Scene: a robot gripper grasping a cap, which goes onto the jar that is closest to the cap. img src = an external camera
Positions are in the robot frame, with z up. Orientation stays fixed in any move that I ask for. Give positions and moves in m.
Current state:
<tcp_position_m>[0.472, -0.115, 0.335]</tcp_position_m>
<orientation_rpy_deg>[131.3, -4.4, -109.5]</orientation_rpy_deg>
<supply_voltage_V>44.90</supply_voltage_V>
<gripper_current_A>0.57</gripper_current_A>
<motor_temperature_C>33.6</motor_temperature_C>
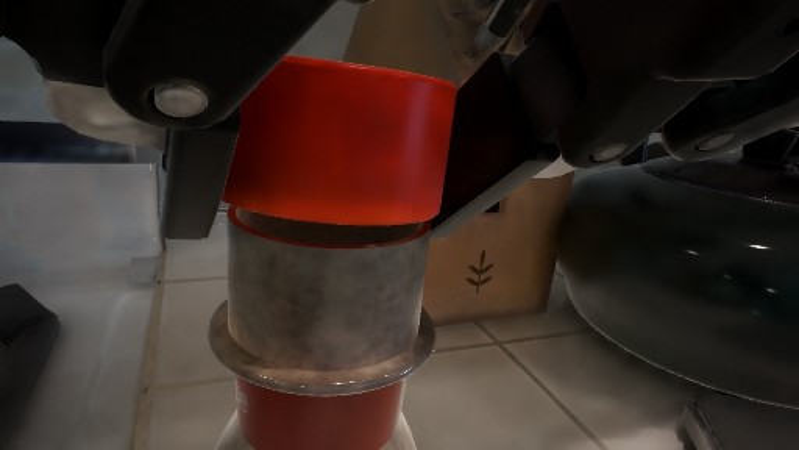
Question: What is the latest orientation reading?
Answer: [131.3, -4.4, -109.5]
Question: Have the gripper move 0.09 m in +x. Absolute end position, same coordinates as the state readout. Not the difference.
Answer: [0.562, -0.115, 0.335]
